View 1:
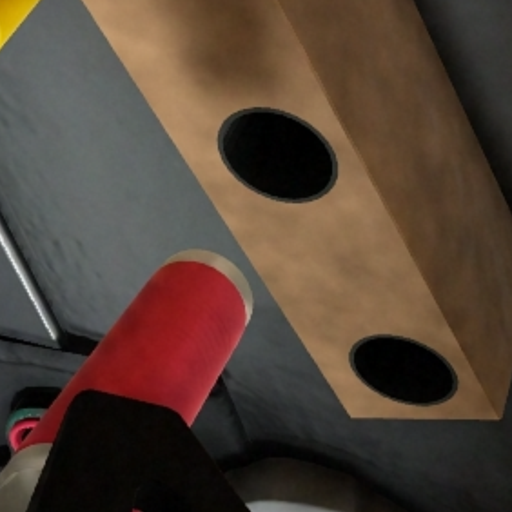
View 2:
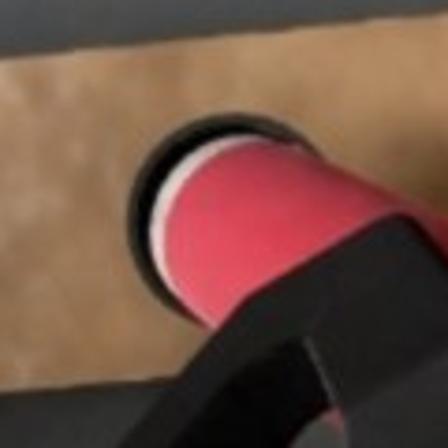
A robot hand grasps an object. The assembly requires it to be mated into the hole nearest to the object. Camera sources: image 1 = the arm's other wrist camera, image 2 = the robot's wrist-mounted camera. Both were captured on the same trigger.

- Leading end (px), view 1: [204, 294]
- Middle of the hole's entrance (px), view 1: [276, 156]
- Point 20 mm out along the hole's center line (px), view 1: [238, 233]
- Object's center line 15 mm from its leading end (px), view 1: [173, 340]
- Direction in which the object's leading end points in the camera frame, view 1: [0.32, -0.39, 0.86]
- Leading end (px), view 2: [239, 226]
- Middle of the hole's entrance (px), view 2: [235, 222]
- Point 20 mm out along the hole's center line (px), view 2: [235, 227]
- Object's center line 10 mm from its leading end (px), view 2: [276, 250]
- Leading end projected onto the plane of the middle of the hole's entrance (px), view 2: [239, 217]
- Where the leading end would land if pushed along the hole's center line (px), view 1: [273, 155]
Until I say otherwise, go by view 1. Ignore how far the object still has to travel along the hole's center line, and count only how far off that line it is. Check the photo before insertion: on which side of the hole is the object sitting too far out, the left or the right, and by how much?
The left, 0.6 mm
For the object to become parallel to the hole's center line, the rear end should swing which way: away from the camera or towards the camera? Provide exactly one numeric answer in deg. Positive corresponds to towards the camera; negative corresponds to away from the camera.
-21
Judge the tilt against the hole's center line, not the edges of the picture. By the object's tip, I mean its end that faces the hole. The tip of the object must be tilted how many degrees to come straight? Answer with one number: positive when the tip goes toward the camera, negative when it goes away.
+21°
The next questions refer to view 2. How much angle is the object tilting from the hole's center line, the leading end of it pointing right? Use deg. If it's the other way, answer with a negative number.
-19
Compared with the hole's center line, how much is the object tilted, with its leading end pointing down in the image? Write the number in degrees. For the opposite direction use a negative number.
-10
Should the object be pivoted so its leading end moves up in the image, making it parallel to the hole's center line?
No
